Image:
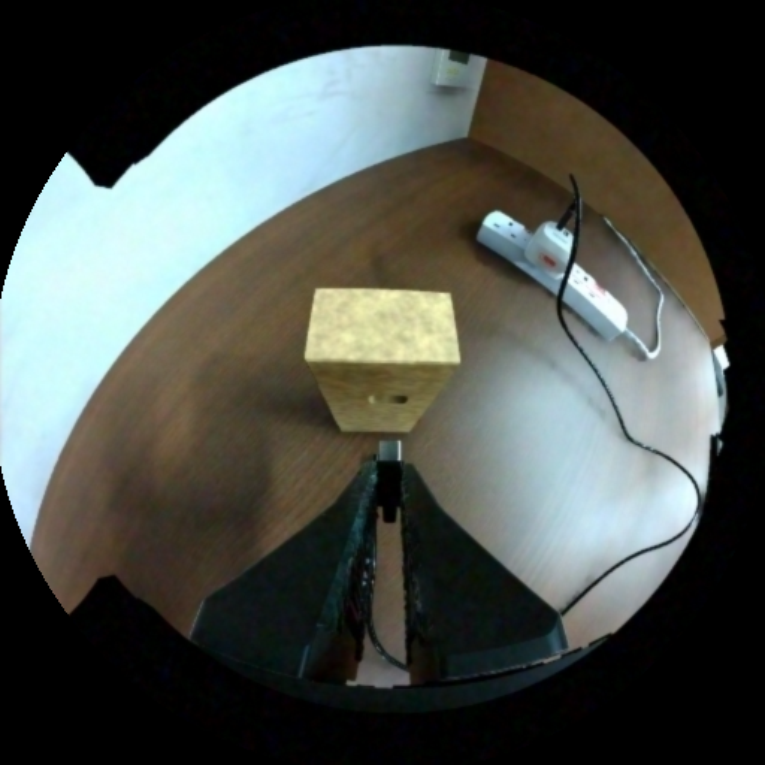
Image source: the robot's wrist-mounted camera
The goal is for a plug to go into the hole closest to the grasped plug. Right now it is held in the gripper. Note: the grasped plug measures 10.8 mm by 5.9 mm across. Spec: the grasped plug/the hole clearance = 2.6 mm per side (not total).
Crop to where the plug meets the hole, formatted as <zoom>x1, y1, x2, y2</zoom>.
<zoom>250, 310, 480, 540</zoom>
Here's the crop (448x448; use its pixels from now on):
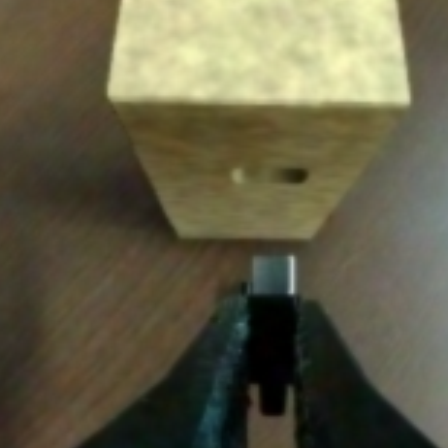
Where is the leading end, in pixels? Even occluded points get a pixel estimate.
[273, 256]
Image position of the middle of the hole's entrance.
[270, 176]
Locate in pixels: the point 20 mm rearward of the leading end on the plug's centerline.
[273, 357]
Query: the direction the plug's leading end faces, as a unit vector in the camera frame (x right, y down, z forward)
[0.01, -0.96, 0.27]
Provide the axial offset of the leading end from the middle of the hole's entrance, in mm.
17.6 mm
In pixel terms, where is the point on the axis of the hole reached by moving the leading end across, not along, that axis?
[270, 259]
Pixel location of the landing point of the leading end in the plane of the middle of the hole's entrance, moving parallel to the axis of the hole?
[273, 171]
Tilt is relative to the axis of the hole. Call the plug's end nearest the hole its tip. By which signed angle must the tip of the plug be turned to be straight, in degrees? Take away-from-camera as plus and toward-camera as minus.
+6°
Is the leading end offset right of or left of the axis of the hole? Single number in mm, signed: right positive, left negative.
0.7
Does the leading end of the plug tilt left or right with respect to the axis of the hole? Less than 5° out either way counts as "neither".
neither
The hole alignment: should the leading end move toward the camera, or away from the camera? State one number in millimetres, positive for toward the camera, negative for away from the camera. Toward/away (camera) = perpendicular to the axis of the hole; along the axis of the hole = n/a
-3.5
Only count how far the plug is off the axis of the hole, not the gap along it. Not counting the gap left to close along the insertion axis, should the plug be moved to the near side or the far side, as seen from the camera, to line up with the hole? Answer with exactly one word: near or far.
far
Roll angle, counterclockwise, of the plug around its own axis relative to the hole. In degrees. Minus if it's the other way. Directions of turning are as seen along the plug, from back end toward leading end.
15
